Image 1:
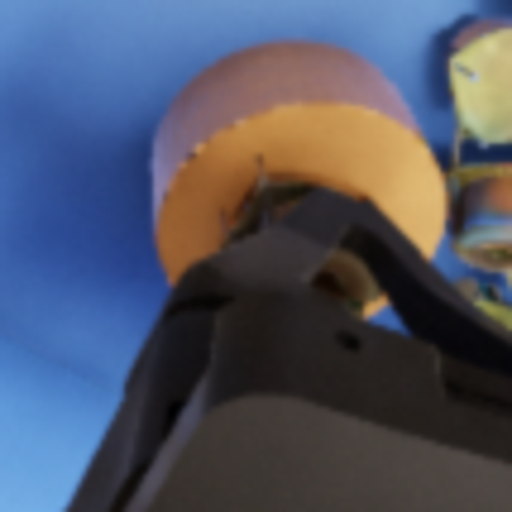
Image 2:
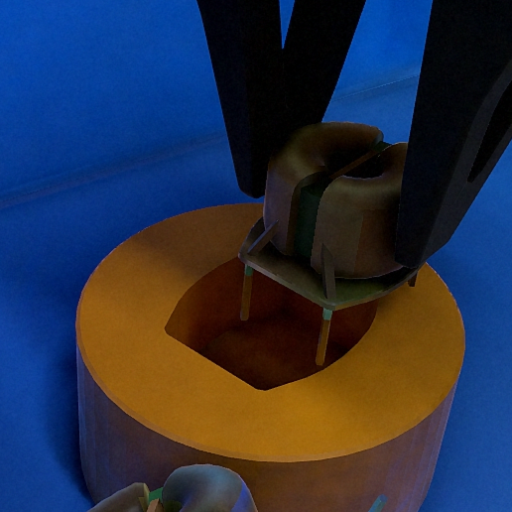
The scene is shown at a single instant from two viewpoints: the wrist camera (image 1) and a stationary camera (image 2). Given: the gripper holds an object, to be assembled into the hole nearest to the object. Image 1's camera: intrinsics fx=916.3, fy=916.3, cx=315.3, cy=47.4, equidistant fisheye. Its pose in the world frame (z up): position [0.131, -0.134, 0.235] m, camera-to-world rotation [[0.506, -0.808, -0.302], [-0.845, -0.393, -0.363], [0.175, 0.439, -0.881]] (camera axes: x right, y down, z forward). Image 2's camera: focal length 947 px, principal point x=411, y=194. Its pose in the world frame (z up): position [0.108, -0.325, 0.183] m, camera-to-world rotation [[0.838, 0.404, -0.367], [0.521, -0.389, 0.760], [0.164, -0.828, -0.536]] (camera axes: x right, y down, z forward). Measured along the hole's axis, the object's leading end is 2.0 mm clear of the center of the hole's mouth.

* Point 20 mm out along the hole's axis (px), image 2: x=289, y=214
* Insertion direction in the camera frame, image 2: [-0.16, 0.83, 0.54]
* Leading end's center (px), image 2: x=331, y=300
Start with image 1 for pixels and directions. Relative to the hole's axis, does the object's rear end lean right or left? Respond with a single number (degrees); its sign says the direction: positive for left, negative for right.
1
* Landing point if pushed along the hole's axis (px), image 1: x=296, y=201
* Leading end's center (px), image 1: x=298, y=206
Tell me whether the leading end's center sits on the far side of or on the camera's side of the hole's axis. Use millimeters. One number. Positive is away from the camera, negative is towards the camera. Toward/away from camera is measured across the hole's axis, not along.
-9
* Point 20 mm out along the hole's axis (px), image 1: x=321, y=291
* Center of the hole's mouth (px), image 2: x=278, y=309
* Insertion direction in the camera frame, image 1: [-0.17, -0.44, 0.88]
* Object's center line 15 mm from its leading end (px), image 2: x=343, y=230
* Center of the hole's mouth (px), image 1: x=304, y=232
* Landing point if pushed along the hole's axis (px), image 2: x=330, y=309
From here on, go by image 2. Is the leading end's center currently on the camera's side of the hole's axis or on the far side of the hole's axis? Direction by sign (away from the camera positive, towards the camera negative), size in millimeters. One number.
2
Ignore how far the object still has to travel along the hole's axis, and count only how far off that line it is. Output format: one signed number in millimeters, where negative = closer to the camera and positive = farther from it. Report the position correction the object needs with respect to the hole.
-2
